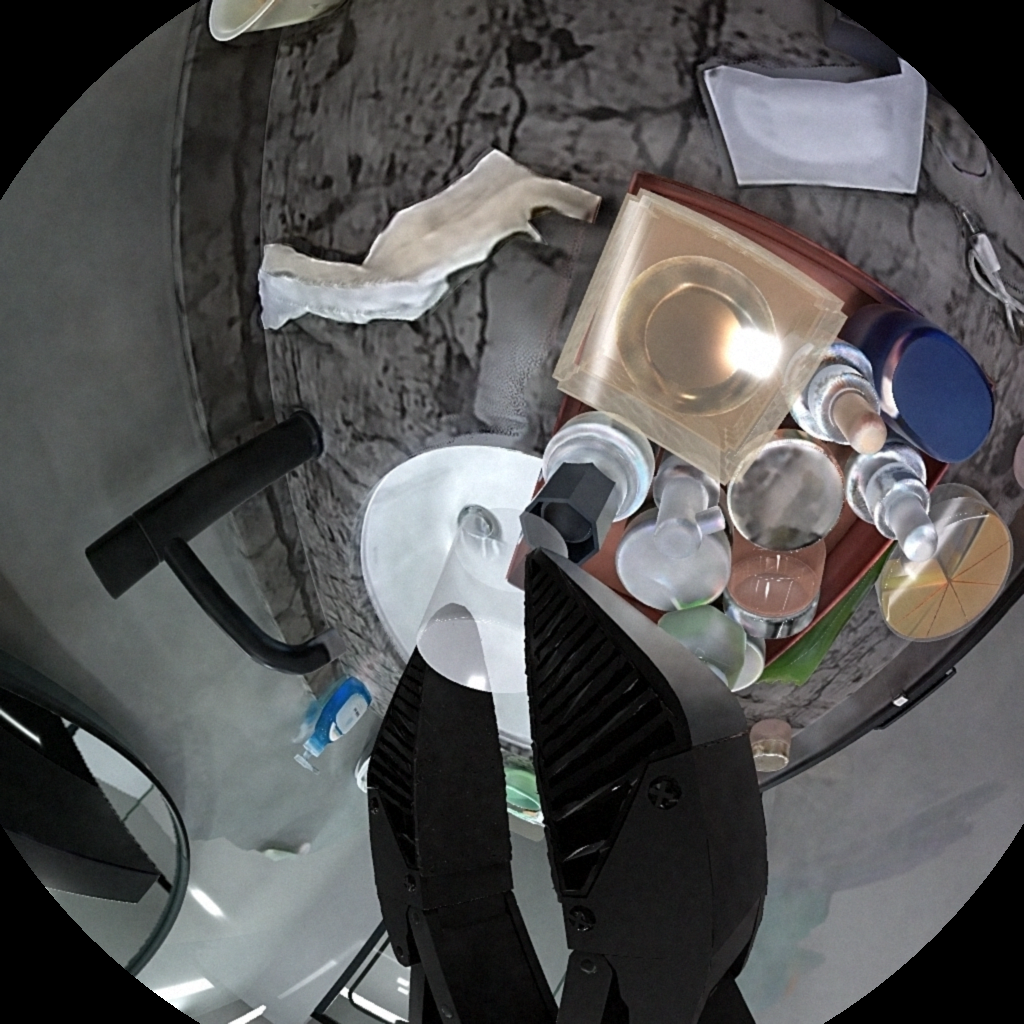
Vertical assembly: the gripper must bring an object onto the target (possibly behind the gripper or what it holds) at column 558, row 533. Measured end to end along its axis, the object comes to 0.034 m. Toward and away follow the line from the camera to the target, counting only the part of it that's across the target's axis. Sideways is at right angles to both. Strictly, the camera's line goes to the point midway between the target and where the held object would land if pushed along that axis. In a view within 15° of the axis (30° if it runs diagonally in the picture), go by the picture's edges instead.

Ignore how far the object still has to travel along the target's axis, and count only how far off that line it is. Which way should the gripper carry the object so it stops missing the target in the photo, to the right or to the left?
It should carry it to the right.
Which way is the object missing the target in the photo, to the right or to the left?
It's missing it to the left.
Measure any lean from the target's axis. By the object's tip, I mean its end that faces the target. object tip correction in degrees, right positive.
16
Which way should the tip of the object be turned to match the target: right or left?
Right
